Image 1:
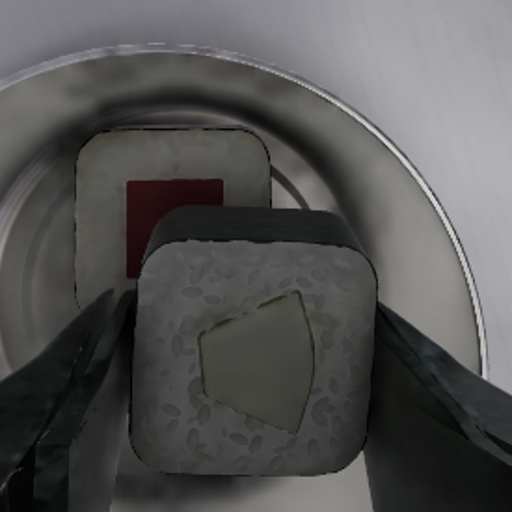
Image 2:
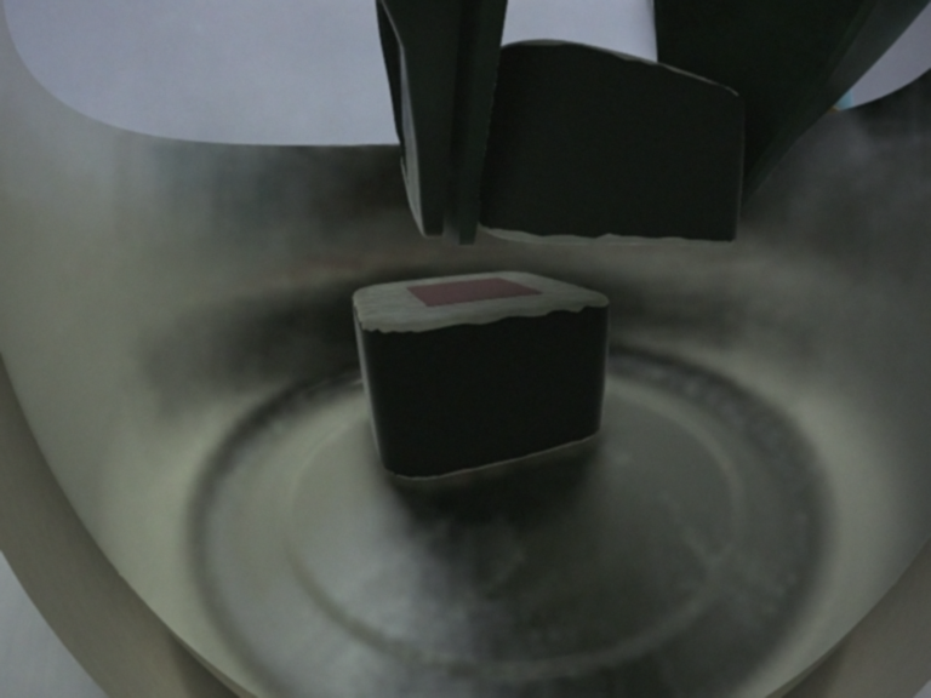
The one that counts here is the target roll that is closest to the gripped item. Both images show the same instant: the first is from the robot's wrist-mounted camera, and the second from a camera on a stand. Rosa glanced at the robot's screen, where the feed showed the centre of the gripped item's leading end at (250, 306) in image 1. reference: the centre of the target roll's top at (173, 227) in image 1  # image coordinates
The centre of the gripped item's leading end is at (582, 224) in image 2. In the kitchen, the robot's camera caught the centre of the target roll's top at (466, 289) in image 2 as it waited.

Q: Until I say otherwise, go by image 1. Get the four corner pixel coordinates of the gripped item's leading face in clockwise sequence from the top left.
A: (151, 201), (359, 209), (344, 407), (140, 405)
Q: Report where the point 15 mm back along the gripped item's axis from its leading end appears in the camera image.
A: (253, 339)
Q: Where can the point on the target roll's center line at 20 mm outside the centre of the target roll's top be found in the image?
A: (164, 246)
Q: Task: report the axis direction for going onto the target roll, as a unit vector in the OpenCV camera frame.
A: [-0.09, 0.04, 1.00]
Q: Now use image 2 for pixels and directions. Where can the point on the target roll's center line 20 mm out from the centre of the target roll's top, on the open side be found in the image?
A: (460, 181)
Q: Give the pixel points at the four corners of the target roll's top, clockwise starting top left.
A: (348, 286), (519, 268), (630, 298), (361, 332)
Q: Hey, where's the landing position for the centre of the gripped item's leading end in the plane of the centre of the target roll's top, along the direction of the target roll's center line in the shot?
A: (582, 293)
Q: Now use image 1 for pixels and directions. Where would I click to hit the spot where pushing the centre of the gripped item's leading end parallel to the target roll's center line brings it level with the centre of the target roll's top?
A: (249, 291)
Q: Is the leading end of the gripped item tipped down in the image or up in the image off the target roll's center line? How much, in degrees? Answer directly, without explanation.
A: 6.2 degrees up
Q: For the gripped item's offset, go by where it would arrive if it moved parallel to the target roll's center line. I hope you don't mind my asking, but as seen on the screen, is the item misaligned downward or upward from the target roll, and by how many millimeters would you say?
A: Downward, 13.9 mm
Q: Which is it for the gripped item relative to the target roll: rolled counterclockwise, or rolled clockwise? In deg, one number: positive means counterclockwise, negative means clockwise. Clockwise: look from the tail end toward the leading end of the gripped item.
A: -3.7
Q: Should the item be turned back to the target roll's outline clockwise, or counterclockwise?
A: counterclockwise
